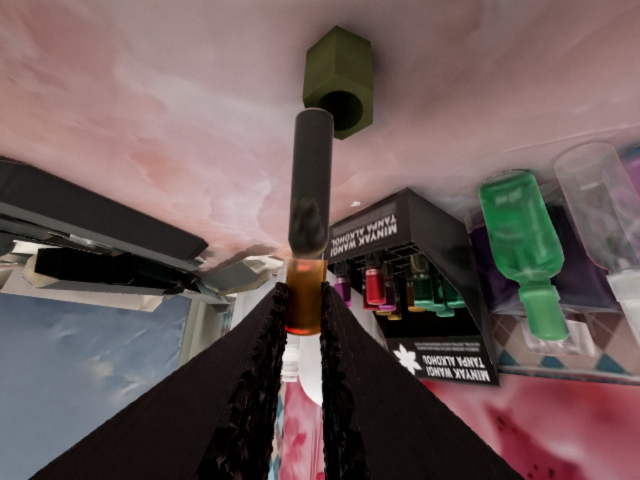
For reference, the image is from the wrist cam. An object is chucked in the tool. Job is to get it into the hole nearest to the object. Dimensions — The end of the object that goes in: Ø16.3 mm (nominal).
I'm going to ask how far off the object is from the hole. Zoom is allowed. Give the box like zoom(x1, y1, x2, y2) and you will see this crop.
zoom(210, 40, 430, 260)
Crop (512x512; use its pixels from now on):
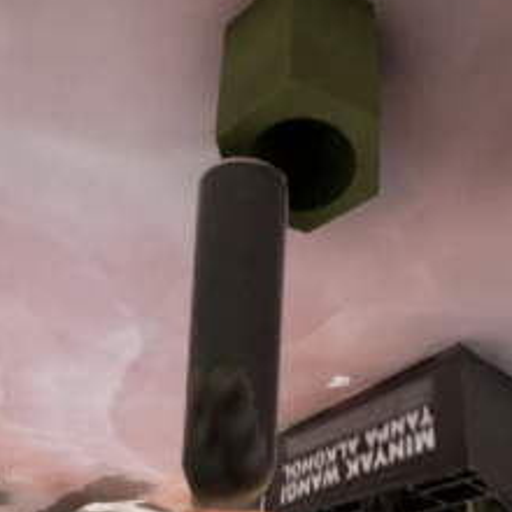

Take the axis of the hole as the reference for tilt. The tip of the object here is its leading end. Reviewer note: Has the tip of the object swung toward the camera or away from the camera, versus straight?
The tip has swung 19° toward the camera.

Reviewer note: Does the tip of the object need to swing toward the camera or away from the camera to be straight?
The tip needs to swing 19° away from the camera.

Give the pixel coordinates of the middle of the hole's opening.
(300, 168)

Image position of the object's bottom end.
(243, 182)

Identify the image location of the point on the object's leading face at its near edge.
(242, 156)

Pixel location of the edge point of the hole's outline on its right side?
(355, 170)

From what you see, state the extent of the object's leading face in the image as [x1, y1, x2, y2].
[198, 156, 288, 204]

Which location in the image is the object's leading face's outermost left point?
(198, 180)

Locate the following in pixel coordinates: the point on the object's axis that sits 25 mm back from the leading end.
(235, 318)

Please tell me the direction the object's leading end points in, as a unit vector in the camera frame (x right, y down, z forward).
[0.05, -1.00, 0.06]

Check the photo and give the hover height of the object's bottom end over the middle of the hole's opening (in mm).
4.8 mm

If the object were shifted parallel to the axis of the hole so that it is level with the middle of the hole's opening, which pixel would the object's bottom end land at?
(244, 162)

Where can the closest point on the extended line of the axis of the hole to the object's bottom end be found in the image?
(300, 187)
